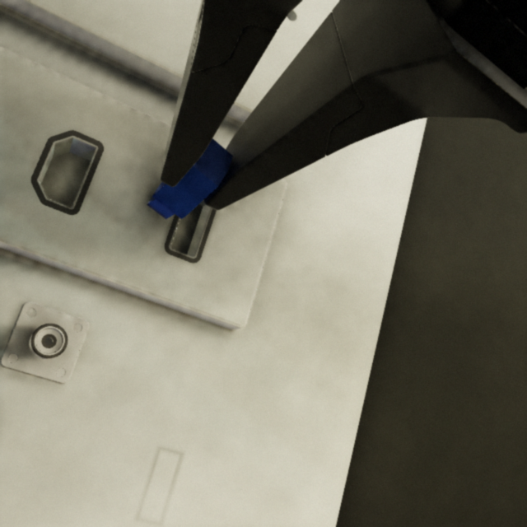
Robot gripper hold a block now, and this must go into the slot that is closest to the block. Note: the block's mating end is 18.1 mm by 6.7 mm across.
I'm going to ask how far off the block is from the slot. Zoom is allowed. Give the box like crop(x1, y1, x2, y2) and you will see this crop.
crop(30, 80, 260, 310)
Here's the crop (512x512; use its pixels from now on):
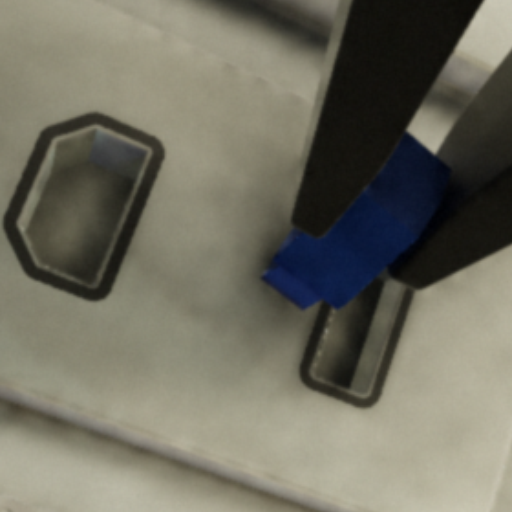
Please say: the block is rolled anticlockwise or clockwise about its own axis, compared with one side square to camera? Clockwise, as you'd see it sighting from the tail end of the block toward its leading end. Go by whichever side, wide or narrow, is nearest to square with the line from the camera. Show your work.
Across its leading end, its midline runs from (297, 223) to (338, 256)
Square to the camera, that would run from (302, 218) to (333, 262)
So it's rolled about 19° anticlockwise
Answer: anticlockwise
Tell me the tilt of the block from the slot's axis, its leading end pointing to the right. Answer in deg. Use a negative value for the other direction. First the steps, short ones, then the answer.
Leading end at (317, 240)
20 mm back along its center line: (385, 194)
If it were straight, that would be at (363, 191)
The difference has a component of 22.8 px to the right
At about 8.54 px/mm, that's 22.8 / 8.54 = 2.7 mm
Its tail end leans asin(2.7 / 20) = 8° that way, so its leading end points to the left
Answer: -8
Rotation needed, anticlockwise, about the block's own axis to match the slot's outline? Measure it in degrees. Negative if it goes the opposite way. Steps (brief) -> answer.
Across its leading end, its midline runs from (297, 223) to (338, 256)
Matched to the slot, that would run from (294, 228) to (341, 251)
So it's rolled about 14° clockwise
Answer: 14
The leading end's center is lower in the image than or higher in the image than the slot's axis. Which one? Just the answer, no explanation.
higher
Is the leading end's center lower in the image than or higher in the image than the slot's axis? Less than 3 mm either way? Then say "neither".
higher
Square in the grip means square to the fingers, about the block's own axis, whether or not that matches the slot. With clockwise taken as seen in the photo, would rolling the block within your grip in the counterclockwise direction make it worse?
No
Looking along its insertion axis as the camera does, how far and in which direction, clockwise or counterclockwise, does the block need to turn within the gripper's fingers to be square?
It needs to turn 12° counterclockwise in the fingers.
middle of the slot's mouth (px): (362, 316)
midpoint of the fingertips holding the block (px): (361, 235)
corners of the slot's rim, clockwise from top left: (358, 238), (410, 261), (366, 395), (311, 374)
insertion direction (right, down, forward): [-0.40, 0.16, 0.90]
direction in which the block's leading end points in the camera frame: [-0.52, 0.15, 0.84]
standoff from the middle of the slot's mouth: 3.0 mm
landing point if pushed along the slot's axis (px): (312, 246)
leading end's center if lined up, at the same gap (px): (369, 311)
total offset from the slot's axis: 11.0 mm
